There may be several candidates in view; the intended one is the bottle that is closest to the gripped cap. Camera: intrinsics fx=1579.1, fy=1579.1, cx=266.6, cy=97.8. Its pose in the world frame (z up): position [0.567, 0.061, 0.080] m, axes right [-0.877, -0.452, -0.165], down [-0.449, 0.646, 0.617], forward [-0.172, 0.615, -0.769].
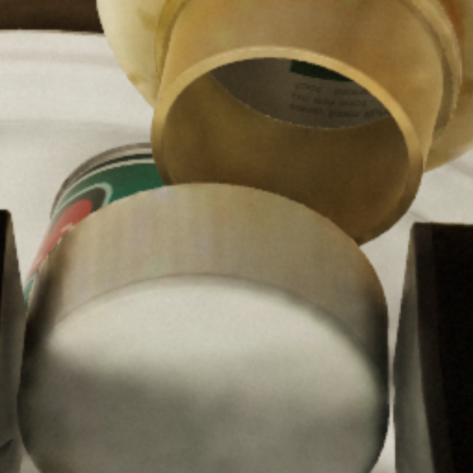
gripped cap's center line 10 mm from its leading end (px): (204, 413)

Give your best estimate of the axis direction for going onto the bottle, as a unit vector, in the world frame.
[0.00, 0.00, -1.00]
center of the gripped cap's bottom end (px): (208, 322)
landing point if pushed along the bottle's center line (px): (236, 216)
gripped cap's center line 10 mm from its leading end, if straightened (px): (181, 421)

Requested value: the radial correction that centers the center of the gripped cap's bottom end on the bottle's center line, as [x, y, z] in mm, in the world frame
[-0.3, -8.1, 0.0]

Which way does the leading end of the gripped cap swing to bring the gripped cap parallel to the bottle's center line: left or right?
right

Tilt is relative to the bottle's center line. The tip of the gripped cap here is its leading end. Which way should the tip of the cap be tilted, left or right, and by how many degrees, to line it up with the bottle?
Right, 8 degrees
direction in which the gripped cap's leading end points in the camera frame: [0.00, -0.54, 0.84]
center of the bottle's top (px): (284, 158)

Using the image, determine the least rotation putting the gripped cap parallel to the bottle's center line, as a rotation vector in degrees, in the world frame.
[-10, 6, 0]
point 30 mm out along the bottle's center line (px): (213, 452)

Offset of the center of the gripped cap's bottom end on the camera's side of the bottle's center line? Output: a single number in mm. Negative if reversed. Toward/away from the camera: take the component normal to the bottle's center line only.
-7.7

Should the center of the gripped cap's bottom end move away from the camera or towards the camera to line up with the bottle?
towards
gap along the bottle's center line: 12.2 mm

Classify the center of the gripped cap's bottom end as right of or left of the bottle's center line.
left

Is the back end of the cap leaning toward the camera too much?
Yes

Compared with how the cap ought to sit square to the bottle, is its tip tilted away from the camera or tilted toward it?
Away from the camera
